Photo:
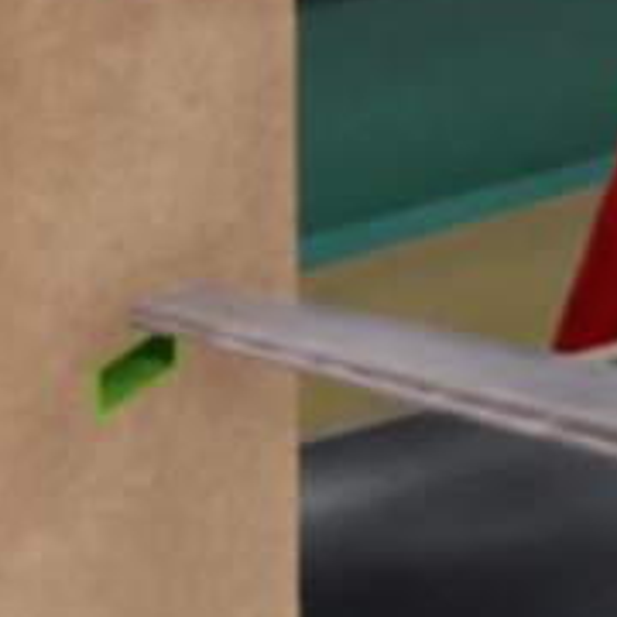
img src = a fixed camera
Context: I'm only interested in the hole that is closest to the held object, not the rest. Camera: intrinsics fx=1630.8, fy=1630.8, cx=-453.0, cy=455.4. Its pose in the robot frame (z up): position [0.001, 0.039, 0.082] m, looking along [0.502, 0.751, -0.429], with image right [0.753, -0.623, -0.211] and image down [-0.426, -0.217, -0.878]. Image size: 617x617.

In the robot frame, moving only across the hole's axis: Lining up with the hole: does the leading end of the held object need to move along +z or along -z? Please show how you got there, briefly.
Move down in the image ≈ 5.2 mm, along [-0.48, 0.00, -0.88]
Move farther from the camera ≈ 5.2 mm, along [0.88, 0.00, -0.48]
z: 5.2 × -0.88 + 5.2 × -0.48 = -7.1 mm
Answer: -z
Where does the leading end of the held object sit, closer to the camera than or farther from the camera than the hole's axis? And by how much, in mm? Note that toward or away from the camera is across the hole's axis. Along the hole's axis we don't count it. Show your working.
Leading end at [168, 303], hole at [138, 367]
Gap along the axis ≈ 4.3 mm
Pushed straight in, it lands at [117, 295]
Its miss has a component of 36.6 px closer to the camera
Scale that way ≈ 7.01 px/mm
Offset = 36.6 / 7.01 = 5.2 mm
Answer: closer, 5.2 mm
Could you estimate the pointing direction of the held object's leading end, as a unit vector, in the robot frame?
[0.18, 0.98, -0.03]
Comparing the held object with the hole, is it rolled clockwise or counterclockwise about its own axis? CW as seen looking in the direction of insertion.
clockwise
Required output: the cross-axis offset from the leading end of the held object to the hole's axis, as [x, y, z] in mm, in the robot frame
[2.1, 0.0, -7.0]
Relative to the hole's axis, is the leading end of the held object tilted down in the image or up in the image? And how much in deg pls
up, 4 degrees
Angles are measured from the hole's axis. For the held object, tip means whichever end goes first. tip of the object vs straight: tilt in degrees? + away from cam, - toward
+10°
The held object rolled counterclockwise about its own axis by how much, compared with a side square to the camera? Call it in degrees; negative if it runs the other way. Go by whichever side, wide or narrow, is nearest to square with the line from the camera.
20
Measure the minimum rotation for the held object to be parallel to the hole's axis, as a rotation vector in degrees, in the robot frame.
[1, 0, 11]
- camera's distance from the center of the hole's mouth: 13.6 cm
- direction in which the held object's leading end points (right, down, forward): [-0.47, -0.27, 0.84]
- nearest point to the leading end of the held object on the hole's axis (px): [188, 377]
